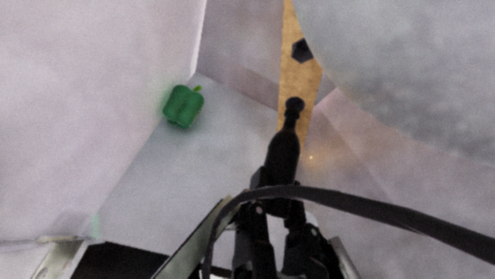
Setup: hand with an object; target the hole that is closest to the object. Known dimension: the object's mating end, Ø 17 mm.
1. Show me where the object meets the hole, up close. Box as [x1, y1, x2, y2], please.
[240, 80, 340, 180]
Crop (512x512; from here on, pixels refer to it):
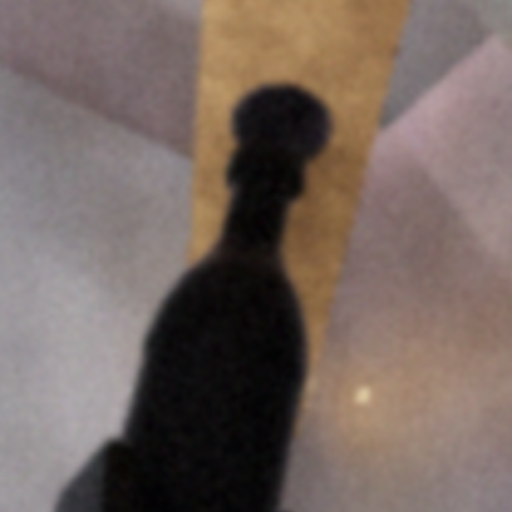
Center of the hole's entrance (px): (280, 126)
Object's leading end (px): (268, 161)
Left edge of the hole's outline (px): (236, 117)
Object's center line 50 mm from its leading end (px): (220, 372)
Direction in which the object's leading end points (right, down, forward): [0.29, -0.88, 0.38]
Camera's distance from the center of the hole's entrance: 19.8 cm
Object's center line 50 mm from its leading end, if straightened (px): (220, 337)
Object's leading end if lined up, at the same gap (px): (269, 163)
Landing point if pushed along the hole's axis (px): (278, 124)
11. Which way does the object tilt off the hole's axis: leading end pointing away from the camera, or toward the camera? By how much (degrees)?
Toward, 14°
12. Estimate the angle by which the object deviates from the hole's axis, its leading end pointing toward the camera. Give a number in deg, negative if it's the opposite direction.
+14
